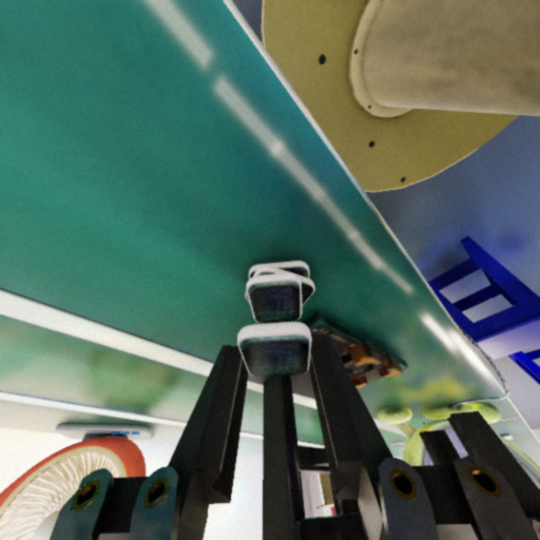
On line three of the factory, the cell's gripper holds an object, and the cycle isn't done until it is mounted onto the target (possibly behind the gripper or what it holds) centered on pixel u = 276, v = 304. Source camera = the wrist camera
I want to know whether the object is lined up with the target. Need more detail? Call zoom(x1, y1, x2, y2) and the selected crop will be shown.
zoom(180, 230, 350, 400)
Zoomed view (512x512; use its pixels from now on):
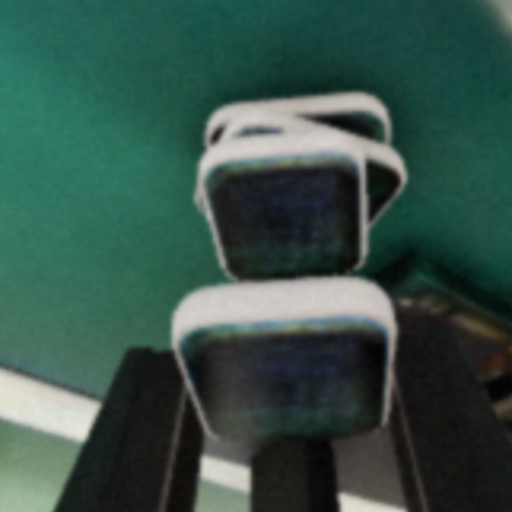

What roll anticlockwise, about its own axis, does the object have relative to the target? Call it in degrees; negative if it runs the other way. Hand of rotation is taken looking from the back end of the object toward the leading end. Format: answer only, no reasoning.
-1

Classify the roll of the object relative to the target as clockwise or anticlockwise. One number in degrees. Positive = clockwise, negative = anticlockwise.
1

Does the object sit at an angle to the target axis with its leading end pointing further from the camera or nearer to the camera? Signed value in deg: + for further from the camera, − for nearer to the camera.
0

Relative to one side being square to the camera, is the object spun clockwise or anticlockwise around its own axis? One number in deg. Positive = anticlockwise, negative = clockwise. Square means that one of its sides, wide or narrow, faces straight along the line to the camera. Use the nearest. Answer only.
3

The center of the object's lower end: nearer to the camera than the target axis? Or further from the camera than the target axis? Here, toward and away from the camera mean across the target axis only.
Nearer

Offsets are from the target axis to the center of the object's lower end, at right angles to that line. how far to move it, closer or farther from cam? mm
farther, 4 mm
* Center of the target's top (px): (288, 225)
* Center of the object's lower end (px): (287, 336)
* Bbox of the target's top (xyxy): [200, 150, 366, 285]
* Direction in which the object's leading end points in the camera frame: [-0.02, -0.65, 0.76]
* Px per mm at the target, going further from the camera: 2.7
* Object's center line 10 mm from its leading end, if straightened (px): (290, 387)
